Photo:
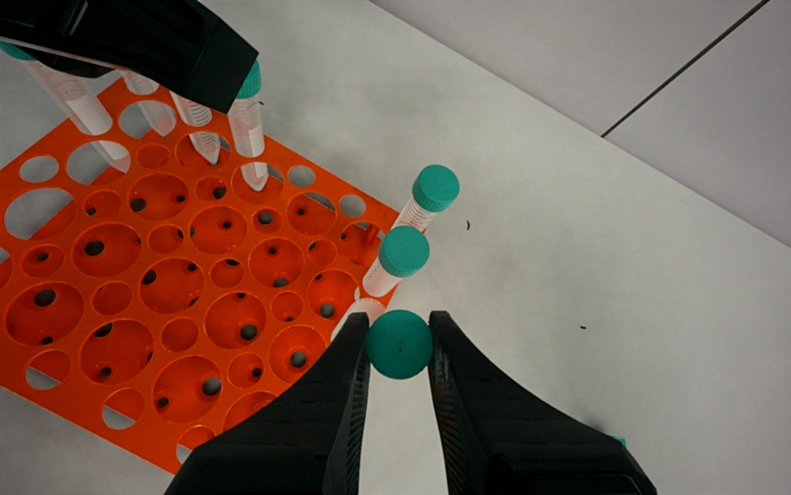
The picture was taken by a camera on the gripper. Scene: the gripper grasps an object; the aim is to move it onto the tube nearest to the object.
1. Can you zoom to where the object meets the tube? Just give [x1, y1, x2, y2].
[320, 290, 480, 450]
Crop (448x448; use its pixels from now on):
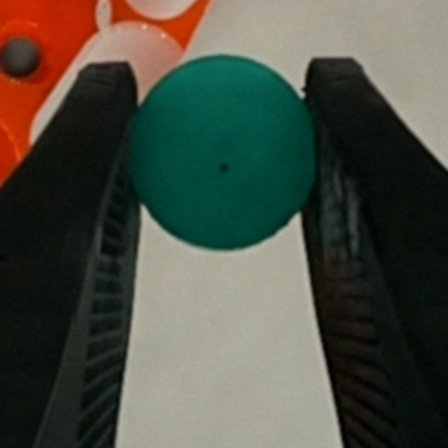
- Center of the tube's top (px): [133, 81]
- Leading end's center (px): [221, 156]
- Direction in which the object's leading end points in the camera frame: [-0.01, 0.35, 0.94]
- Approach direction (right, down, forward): [-0.25, 0.34, 0.90]
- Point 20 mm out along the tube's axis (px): [163, 54]

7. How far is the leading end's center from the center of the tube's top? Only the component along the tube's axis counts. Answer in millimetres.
Can't tell exactly when looking along the axis: probably 13 to 28 mm. A look from the side would settle it.
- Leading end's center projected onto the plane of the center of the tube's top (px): [187, 168]

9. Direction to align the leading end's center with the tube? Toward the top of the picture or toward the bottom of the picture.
Up

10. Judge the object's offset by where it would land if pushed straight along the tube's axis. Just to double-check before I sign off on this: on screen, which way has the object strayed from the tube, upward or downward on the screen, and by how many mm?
Downward, 11.4 mm

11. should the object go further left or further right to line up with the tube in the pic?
further left

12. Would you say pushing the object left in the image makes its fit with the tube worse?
No
